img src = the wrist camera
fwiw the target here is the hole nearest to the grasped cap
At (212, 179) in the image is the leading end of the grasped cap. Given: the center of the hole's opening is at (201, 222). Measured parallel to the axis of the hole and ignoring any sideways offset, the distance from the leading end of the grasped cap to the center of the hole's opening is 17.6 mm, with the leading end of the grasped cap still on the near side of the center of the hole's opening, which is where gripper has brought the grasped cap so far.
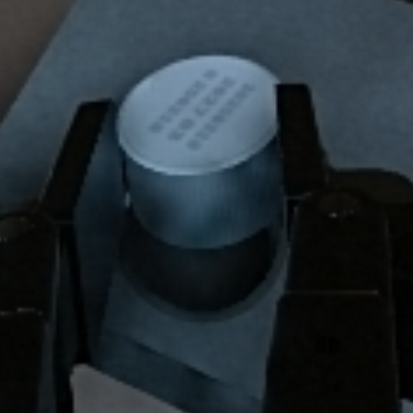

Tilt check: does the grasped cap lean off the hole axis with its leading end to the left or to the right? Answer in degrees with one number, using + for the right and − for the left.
20
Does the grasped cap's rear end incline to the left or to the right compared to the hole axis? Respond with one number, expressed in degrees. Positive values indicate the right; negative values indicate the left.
-20
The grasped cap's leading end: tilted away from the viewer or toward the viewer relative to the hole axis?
toward
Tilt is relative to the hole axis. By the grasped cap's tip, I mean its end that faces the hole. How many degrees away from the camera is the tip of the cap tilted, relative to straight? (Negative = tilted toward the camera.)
-17°
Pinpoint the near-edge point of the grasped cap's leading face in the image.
(183, 247)
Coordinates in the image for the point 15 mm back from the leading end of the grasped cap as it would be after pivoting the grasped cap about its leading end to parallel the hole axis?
(224, 136)
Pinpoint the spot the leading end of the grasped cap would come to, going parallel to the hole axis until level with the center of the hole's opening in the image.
(200, 222)
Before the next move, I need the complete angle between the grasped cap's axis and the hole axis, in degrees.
26 degrees
